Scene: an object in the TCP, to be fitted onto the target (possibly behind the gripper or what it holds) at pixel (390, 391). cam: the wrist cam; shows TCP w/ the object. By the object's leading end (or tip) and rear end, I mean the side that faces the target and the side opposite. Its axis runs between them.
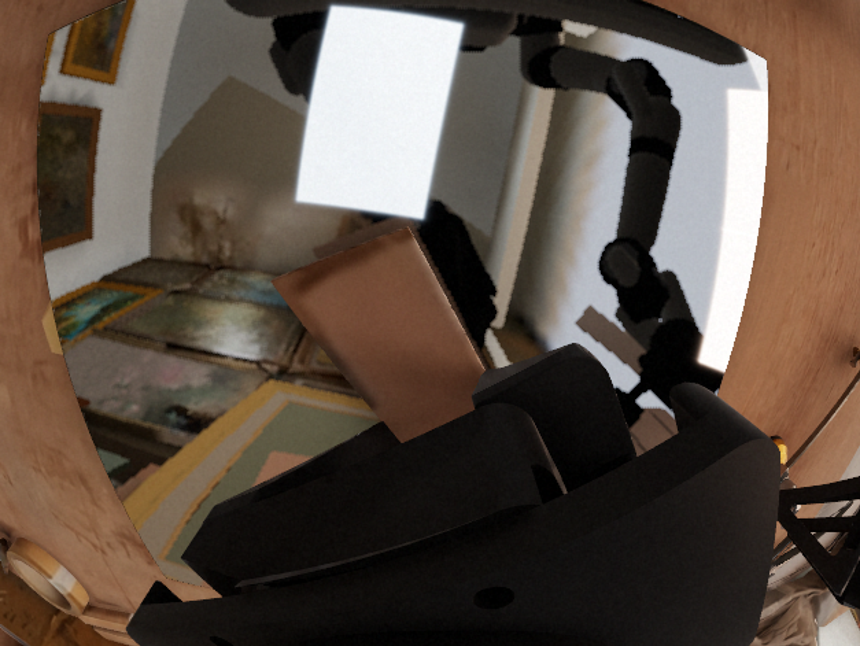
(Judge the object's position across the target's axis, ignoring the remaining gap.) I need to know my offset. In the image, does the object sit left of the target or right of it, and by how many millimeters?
Right of it, 14.5 mm
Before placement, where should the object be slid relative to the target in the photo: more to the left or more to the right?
It should be slid more to the left.
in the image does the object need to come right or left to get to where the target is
left
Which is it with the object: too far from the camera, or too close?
Too close to the camera, 10.3 mm.
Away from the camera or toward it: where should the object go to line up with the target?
Away from it
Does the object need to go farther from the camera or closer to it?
Farther from the camera, by 10.3 mm.
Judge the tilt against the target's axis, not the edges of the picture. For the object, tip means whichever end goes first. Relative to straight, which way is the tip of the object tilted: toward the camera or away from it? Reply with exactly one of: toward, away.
toward
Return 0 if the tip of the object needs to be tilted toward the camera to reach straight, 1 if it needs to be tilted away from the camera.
1
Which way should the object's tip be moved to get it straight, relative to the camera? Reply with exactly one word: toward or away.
away
